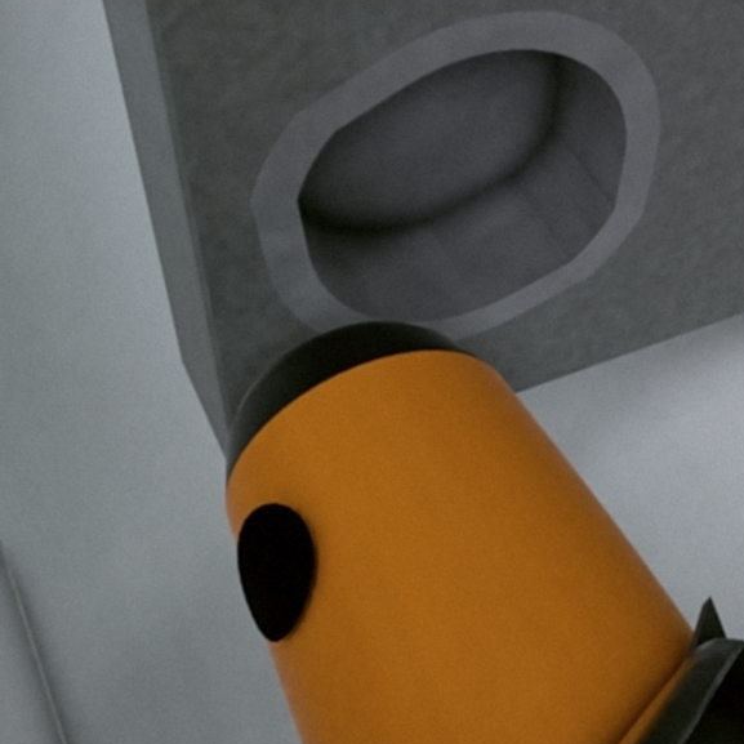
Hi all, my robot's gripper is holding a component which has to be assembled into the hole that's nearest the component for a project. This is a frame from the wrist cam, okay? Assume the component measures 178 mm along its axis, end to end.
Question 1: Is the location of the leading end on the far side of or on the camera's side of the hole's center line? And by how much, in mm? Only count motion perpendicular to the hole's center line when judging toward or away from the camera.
Far side, 0.5 mm
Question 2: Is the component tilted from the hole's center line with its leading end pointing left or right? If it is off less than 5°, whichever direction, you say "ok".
ok
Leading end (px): (342, 399)
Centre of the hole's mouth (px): (474, 196)
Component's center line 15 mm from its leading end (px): (423, 548)
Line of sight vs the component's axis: 53°
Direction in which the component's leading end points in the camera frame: [-0.50, -0.69, 0.52]
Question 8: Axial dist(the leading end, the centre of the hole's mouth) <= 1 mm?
No
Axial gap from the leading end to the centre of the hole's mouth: 10.9 mm
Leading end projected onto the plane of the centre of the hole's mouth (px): (292, 302)
